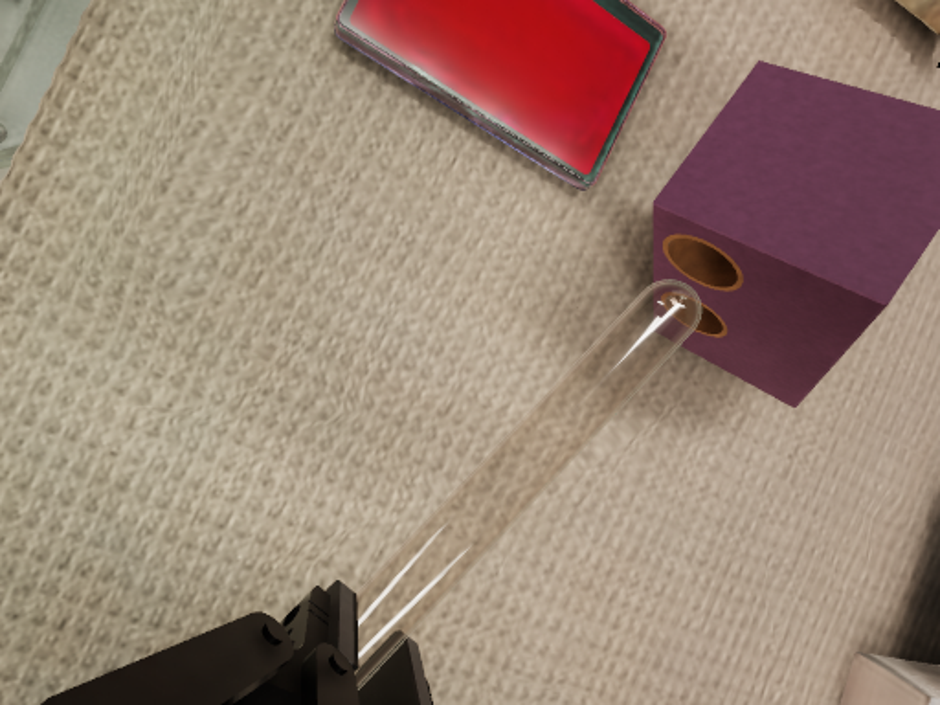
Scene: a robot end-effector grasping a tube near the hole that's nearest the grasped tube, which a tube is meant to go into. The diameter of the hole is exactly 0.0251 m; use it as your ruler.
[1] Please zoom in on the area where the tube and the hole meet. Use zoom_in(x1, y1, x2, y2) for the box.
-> zoom_in(510, 190, 830, 510)
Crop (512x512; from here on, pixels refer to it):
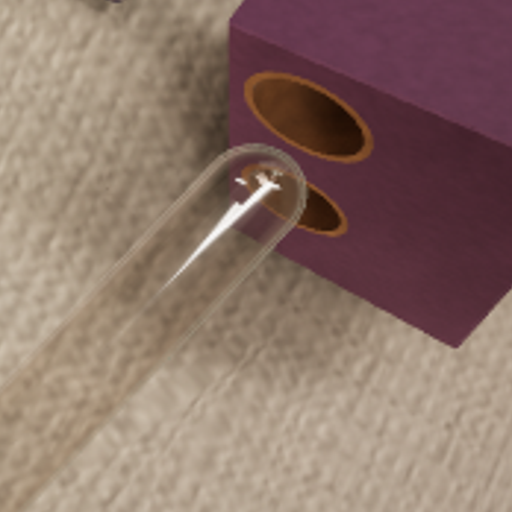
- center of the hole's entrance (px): (305, 118)
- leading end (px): (285, 159)
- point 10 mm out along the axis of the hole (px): (278, 155)
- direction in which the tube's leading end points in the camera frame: [0.70, -0.71, 0.09]
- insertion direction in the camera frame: [0.60, -0.79, 0.10]
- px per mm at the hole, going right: 5.0
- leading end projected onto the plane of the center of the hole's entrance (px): (321, 110)
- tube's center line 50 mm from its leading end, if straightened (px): (139, 359)
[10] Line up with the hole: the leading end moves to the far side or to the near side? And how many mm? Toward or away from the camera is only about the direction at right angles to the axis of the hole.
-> far side, 6.2 mm
